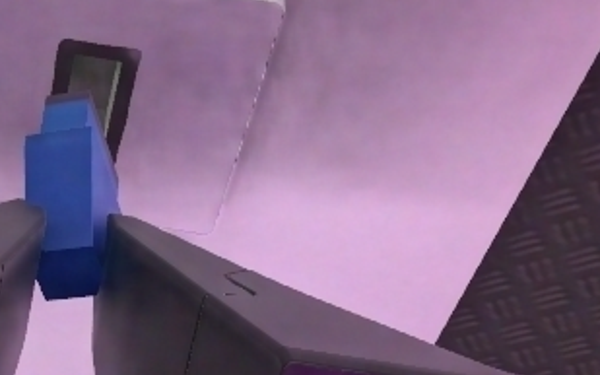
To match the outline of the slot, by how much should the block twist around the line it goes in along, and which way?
Clockwise, 23°.

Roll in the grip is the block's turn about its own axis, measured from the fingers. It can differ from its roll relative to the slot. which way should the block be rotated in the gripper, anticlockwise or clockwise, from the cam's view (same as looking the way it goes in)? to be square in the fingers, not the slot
clockwise

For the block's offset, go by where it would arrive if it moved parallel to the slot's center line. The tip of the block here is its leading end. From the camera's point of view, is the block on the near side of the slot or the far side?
The near side.

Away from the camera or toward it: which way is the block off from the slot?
toward

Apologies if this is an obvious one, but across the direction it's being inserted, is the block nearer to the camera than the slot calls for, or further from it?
nearer
